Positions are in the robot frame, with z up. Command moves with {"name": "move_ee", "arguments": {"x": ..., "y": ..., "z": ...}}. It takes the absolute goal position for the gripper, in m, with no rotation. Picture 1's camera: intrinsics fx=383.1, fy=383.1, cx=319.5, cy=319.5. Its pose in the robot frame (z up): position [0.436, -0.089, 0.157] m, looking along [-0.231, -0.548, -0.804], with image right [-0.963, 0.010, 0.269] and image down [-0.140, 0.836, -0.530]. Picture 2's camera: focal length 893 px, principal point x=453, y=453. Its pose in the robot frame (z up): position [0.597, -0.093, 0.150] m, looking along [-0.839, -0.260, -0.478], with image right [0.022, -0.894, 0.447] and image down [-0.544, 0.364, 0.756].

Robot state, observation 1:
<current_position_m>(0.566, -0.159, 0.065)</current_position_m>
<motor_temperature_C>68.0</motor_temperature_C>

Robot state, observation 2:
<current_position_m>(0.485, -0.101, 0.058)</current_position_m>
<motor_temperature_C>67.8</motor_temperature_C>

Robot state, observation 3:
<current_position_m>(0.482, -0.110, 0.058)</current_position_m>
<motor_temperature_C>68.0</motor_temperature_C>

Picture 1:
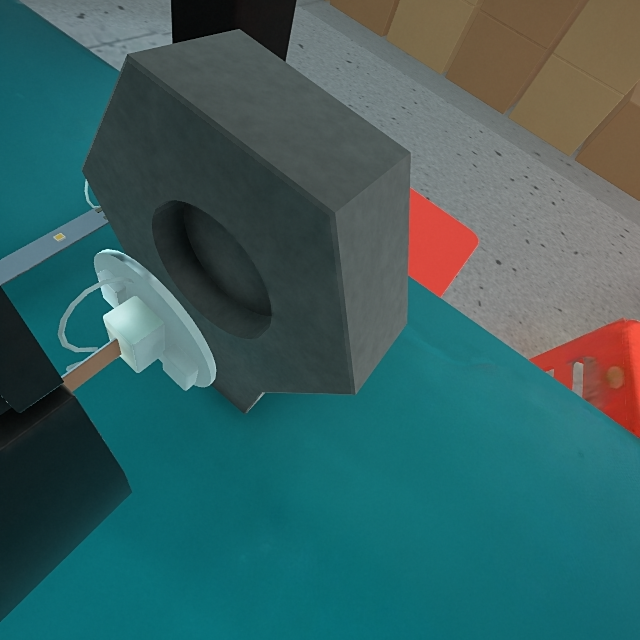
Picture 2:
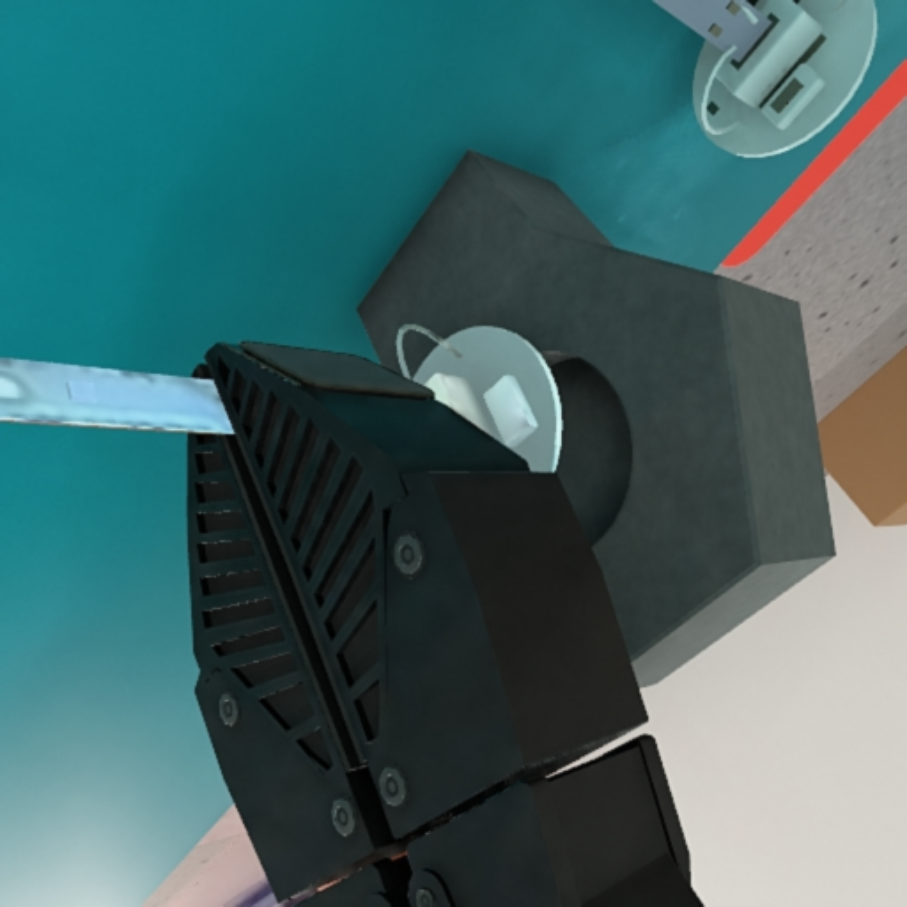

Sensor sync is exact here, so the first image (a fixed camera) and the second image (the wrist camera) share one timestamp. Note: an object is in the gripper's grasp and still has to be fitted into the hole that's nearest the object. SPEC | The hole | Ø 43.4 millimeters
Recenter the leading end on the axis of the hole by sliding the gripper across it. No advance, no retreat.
{"name": "move_ee", "arguments": {"x": 0.482, "y": -0.110, "z": 0.062}}
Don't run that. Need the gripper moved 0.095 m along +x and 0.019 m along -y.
{"name": "move_ee", "arguments": {"x": 0.577, "y": -0.129, "z": 0.058}}
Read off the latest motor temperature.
68.0 C
